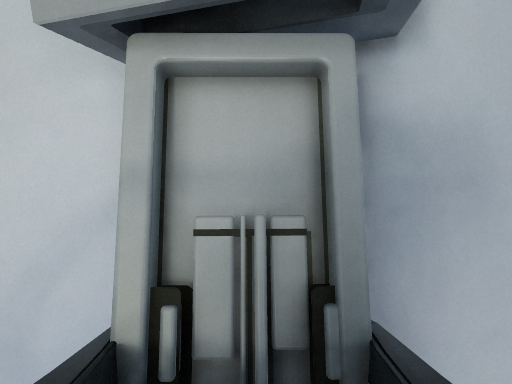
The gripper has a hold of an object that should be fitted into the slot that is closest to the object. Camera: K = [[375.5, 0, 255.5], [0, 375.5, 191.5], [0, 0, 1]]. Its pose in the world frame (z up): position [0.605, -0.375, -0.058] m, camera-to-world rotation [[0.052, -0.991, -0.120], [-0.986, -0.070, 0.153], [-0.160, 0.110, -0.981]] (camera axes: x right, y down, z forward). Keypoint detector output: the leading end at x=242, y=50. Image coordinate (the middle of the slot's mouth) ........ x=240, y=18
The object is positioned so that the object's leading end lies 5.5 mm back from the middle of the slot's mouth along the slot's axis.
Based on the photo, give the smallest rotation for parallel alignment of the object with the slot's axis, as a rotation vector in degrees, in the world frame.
[3, -16, 3]

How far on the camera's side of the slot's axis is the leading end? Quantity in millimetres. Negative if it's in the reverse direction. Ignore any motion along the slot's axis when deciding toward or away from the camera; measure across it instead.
-8.5

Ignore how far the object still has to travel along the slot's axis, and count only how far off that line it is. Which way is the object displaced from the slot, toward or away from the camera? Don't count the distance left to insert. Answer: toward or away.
away

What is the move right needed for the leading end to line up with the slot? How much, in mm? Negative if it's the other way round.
0.3

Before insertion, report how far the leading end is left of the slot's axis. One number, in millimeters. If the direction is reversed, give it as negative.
0.3

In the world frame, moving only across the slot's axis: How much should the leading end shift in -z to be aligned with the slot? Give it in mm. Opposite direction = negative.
-8.4

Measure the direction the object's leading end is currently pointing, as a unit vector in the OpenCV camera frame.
[-0.01, -0.98, 0.17]

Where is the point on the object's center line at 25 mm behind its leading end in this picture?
x=242, y=137

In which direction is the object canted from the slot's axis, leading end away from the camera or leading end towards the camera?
away

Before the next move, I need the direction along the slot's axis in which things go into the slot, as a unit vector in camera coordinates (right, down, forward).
[-0.11, -0.99, -0.09]

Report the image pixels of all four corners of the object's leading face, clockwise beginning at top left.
x=127, y=30, x=353, y=31, x=337, y=66, x=147, y=66

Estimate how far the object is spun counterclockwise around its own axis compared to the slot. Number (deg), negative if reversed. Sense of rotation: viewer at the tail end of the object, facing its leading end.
-10.9

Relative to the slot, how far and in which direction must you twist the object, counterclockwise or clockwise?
Twist it 10.9° counterclockwise.

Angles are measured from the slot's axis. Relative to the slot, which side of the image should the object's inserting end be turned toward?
Left

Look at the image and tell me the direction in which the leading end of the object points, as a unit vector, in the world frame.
[0.96, 0.10, -0.28]

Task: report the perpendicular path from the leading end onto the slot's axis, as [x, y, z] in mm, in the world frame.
[0.3, -1.7, 8.4]

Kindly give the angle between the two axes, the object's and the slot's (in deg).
16.3
